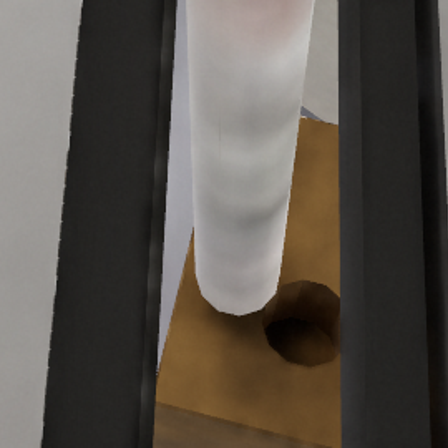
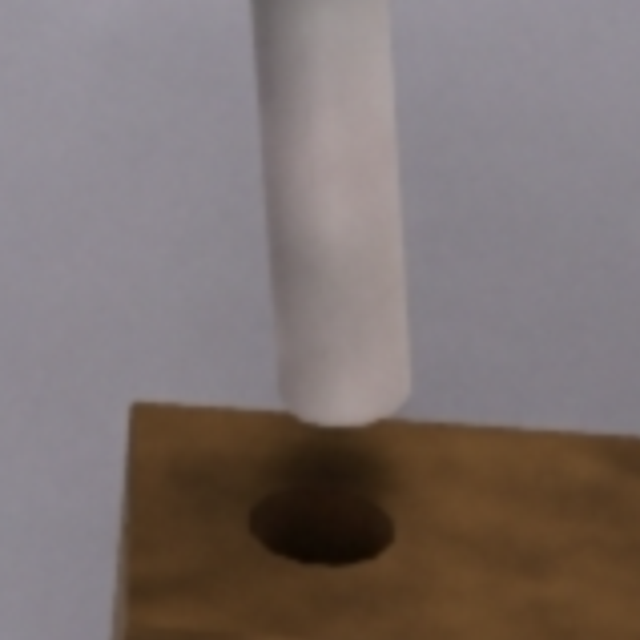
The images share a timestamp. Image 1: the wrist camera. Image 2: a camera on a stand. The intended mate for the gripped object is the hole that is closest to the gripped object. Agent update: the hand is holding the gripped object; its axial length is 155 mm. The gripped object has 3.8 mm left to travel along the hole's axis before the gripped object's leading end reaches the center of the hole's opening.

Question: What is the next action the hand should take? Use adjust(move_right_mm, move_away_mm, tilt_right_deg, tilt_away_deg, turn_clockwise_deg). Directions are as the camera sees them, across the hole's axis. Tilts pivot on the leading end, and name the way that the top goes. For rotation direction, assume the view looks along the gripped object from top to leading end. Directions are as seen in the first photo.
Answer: adjust(7.5, -0.7, 2, 9, 0)
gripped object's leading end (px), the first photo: [237, 277]
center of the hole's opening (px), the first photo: [306, 322]
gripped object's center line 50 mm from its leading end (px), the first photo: [246, 97]
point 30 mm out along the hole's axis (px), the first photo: [351, 191]
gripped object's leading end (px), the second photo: [346, 404]
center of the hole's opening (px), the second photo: [321, 526]
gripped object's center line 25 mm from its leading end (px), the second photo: [320, 16]
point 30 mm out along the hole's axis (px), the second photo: [369, 68]
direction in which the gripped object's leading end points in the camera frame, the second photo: [0.06, 0.88, 0.47]
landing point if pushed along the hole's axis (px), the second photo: [340, 460]
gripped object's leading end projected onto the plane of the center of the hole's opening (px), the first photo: [234, 292]

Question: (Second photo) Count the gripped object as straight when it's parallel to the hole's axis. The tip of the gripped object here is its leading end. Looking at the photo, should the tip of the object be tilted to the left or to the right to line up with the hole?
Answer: To the left.

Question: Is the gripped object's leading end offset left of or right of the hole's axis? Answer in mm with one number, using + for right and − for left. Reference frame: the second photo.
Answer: 0.7
